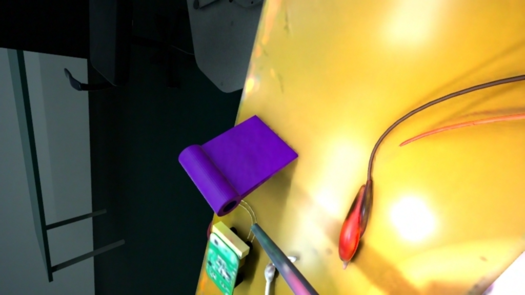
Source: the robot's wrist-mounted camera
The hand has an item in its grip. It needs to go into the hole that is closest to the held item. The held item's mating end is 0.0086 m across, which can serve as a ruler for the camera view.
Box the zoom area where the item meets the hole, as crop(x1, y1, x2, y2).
crop(200, 170, 300, 270)
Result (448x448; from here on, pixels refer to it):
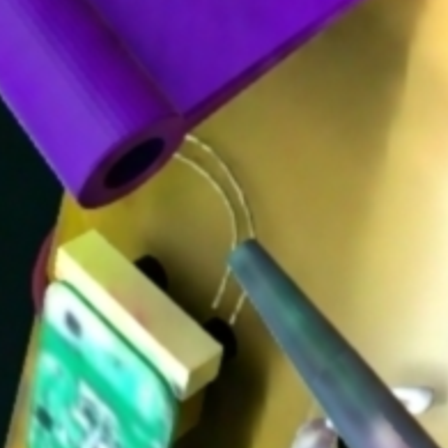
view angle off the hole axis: 70 degrees
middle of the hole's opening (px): (134, 163)
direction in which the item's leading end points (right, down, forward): [-0.61, -0.59, 0.53]
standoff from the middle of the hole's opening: 20.6 mm
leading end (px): (241, 251)
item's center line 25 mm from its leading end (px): (357, 401)
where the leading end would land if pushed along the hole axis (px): (156, 141)
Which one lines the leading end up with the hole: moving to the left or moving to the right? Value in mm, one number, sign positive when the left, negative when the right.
+4.4
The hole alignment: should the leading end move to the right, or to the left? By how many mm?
left, 4.4 mm
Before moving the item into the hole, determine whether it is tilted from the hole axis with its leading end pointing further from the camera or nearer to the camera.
further
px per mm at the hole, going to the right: 6.9
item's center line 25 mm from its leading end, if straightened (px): (359, 403)
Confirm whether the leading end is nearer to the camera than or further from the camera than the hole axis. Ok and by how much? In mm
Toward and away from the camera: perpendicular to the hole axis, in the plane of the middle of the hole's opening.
nearer, 1.3 mm
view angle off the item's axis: 71 degrees
